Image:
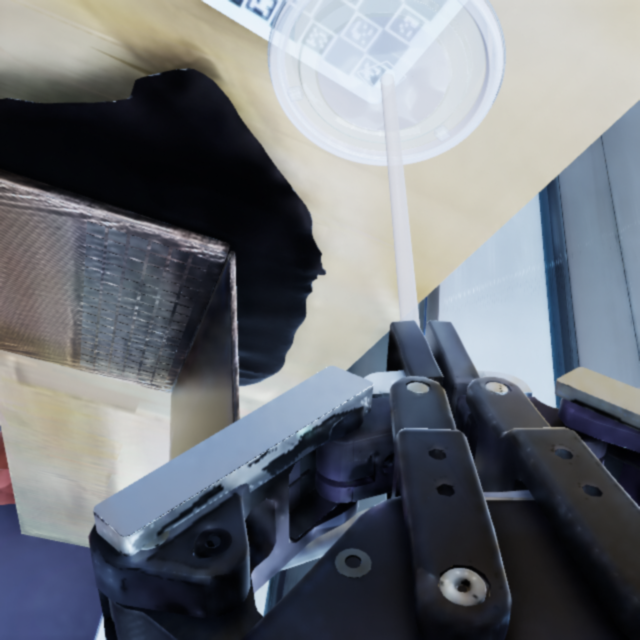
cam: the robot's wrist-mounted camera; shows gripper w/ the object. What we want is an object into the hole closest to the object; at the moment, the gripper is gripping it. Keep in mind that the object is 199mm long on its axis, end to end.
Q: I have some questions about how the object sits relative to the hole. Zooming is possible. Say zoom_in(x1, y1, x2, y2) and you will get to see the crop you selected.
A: zoom_in(320, 40, 430, 150)
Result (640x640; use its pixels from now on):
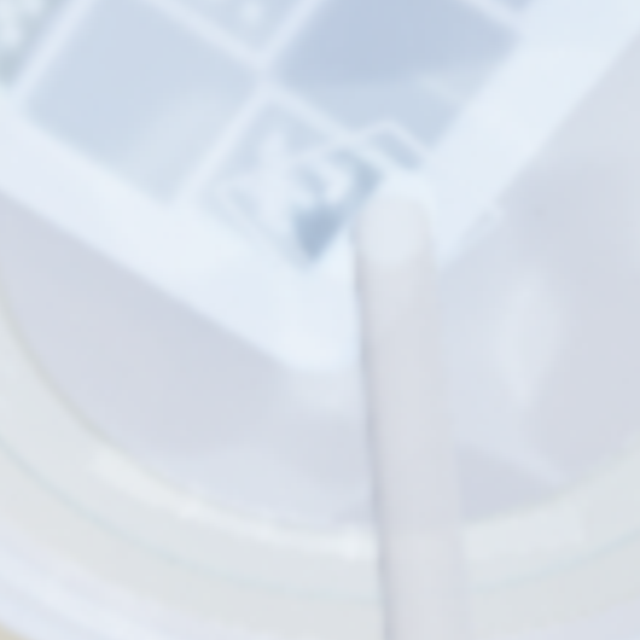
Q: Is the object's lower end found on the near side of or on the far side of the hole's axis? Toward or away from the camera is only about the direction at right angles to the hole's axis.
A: Near side
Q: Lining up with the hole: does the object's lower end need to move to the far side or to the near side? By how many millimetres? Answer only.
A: 4 mm to the far side
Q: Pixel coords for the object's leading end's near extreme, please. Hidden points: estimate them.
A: [395, 192]
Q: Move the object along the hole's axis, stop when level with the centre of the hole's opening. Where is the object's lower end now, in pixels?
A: [394, 194]
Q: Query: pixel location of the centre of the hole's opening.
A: [347, 233]
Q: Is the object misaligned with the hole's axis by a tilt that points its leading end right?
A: No
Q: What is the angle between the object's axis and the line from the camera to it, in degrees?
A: 36
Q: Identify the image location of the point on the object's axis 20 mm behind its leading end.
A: [407, 407]
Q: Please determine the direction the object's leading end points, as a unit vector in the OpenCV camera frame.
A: [0.00, -0.84, 0.54]
